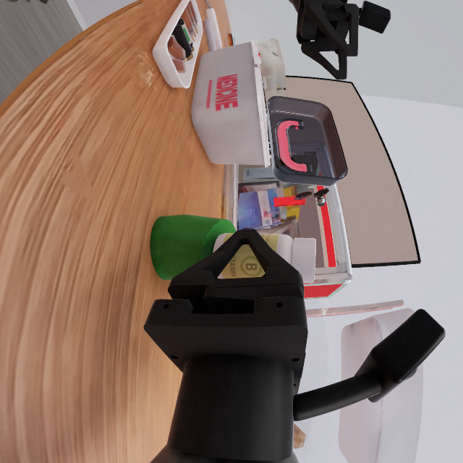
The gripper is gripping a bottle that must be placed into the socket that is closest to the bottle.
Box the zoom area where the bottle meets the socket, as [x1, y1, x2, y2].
[140, 130, 360, 350]
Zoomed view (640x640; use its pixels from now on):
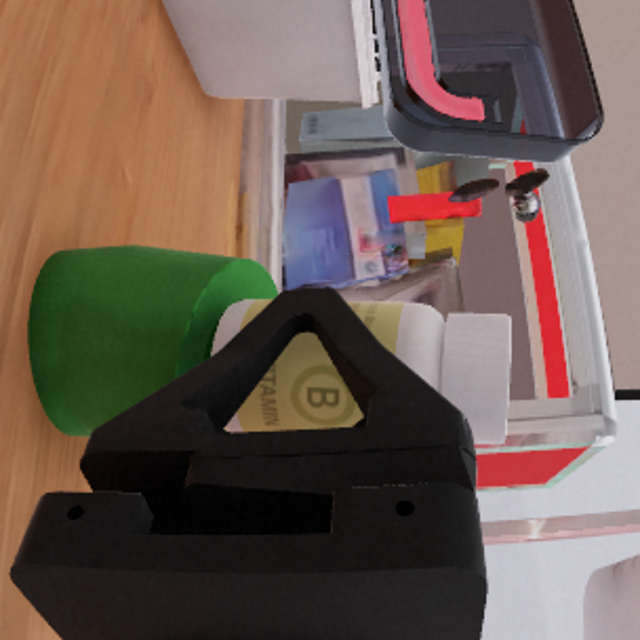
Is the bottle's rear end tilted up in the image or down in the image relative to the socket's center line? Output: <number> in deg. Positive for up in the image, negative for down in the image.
8
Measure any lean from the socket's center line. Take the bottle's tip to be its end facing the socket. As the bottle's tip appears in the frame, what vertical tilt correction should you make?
Tip tilted up
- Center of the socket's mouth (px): (236, 366)
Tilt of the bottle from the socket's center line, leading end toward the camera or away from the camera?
Toward
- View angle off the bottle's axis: 68°
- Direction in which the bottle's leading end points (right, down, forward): [-0.94, -0.02, 0.33]
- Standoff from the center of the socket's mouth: 4.1 mm
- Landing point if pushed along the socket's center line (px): (219, 364)
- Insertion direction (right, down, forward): [-0.89, -0.14, 0.44]
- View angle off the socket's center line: 62°
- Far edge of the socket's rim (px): (265, 372)
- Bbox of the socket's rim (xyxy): [200, 299, 267, 432]
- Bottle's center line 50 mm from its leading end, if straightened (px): (405, 402)
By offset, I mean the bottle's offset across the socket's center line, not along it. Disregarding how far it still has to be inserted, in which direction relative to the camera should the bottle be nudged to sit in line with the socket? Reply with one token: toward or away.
away
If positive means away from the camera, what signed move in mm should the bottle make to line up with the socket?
+10.4 mm
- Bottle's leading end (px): (232, 367)
